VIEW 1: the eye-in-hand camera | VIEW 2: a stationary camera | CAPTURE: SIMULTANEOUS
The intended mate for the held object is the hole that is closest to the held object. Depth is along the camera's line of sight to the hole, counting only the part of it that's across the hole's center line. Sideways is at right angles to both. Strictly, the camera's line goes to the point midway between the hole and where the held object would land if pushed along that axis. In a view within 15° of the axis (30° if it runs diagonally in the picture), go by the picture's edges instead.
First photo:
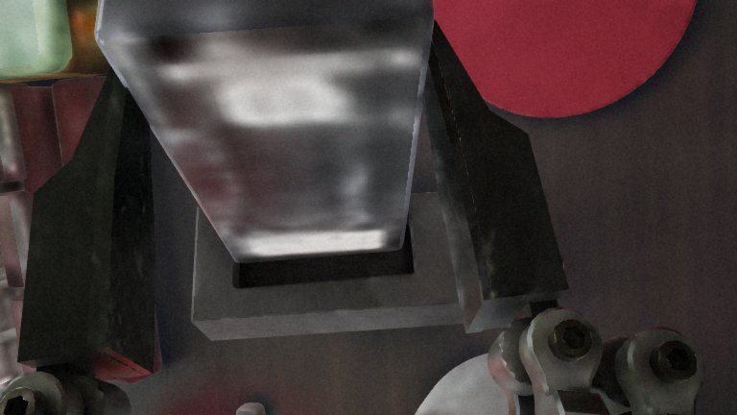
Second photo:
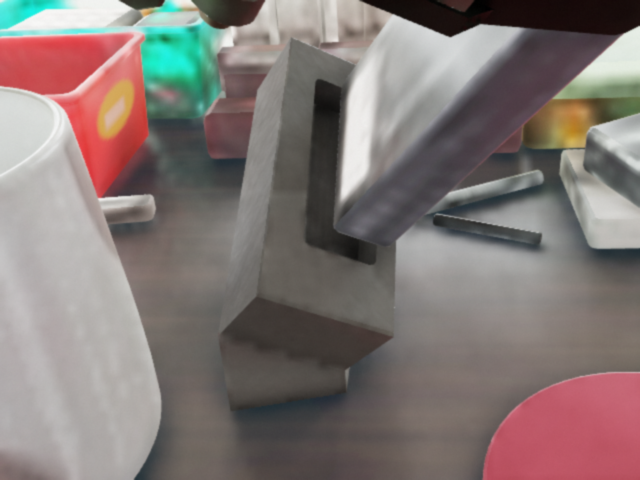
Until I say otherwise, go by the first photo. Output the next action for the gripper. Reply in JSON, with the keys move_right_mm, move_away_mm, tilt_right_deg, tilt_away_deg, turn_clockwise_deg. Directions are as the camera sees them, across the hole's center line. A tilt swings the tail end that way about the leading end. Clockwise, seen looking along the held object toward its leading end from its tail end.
{"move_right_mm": 0.7, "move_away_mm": -4.6, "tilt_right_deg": 0, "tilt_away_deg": 1, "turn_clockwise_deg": 0}
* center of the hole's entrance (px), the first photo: (324, 248)
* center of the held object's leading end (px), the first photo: (318, 233)
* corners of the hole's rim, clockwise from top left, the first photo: (233, 221), (411, 210), (417, 276), (232, 288)
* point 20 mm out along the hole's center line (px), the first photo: (319, 224)
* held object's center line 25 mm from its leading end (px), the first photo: (312, 202)
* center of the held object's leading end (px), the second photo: (361, 164)
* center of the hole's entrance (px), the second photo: (344, 166)
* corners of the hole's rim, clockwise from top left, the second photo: (316, 77), (382, 104), (375, 267), (298, 241)
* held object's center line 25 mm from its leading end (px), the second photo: (406, 112)
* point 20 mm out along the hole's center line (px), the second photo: (379, 127)
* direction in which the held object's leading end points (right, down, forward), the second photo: [-0.43, 0.46, 0.78]
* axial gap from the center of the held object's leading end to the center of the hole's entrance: 2.1 mm
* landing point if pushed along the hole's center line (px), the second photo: (358, 168)
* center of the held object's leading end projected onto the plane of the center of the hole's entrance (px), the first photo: (319, 236)
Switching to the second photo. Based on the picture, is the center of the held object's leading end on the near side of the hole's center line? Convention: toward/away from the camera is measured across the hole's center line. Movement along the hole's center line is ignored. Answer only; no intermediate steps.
no
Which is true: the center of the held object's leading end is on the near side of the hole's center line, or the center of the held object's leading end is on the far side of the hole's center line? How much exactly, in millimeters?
far side, 3.4 mm
